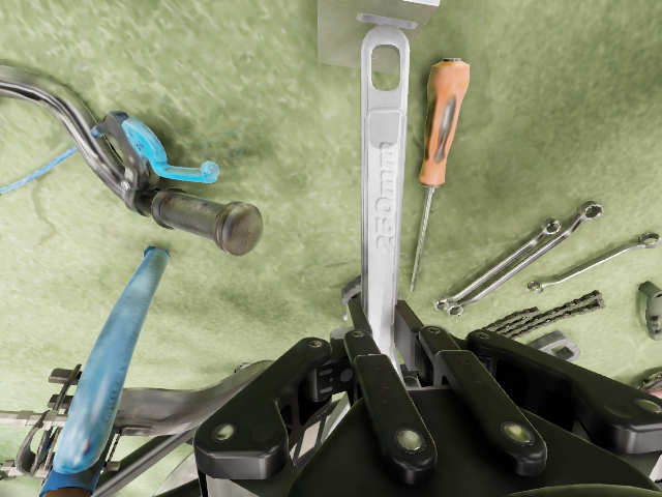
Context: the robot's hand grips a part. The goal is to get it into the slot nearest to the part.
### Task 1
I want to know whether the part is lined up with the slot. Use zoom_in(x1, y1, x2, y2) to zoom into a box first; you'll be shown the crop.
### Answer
zoom_in(280, 0, 530, 250)
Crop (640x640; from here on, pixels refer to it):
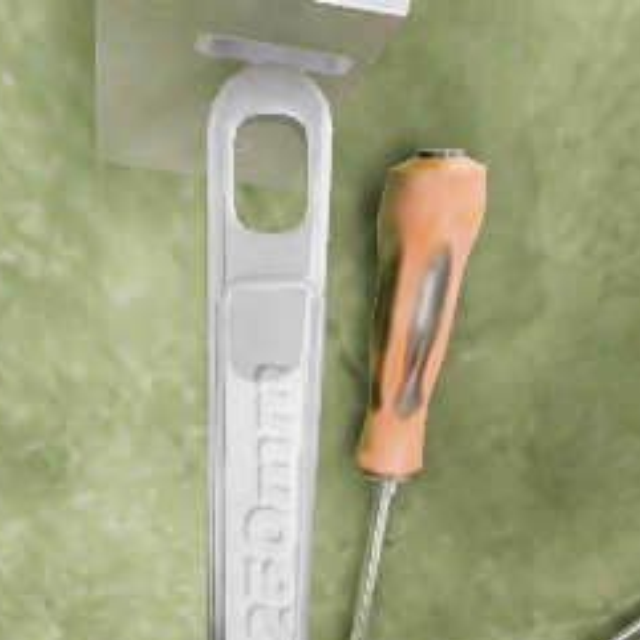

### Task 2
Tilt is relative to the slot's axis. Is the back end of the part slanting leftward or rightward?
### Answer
It slants rightward.

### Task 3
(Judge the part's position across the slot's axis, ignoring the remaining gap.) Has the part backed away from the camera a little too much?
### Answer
No

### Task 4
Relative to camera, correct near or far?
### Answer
Far

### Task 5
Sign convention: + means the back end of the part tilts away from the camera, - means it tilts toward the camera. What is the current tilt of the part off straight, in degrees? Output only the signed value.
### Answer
-3

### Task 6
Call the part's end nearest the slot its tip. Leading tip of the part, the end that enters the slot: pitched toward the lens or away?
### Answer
Away

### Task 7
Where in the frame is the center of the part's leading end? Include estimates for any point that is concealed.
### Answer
(269, 66)

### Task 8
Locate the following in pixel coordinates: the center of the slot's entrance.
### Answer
(273, 55)

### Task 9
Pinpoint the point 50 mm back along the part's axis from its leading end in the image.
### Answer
(262, 338)

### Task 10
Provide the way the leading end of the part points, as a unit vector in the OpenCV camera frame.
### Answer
[0.00, -0.99, -0.14]

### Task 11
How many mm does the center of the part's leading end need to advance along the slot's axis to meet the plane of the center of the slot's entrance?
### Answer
4 mm

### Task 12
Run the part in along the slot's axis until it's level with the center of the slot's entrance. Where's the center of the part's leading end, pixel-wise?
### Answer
(273, 41)

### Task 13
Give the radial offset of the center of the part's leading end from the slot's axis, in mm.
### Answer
5 mm
